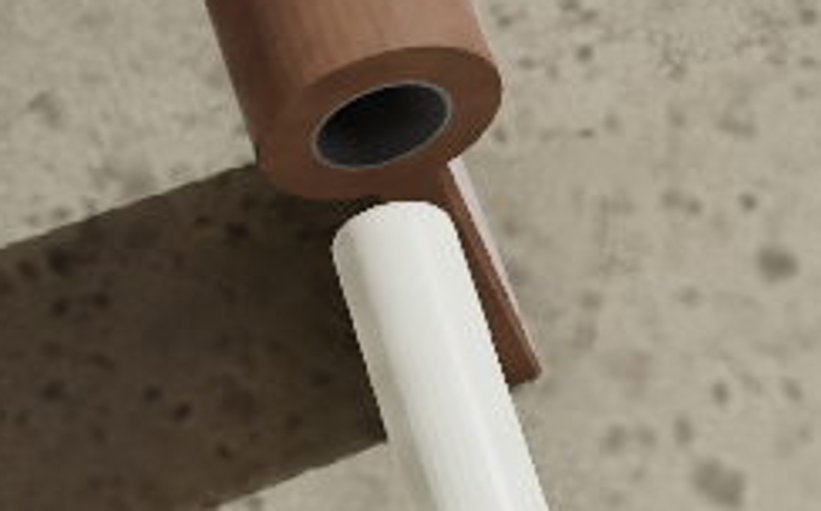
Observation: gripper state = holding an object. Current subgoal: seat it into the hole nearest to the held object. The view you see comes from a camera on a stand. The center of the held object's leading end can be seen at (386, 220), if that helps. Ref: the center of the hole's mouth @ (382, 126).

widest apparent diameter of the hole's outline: 137 px
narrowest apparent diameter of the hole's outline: 70 px
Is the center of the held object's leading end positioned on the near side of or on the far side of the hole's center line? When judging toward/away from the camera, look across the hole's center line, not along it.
near side
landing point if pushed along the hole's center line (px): (350, 119)
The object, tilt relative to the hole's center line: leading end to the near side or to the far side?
near side
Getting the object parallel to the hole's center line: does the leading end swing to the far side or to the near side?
far side
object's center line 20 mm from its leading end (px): (455, 451)
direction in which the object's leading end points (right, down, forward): [-0.26, -0.92, 0.28]
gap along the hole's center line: 0.010 m
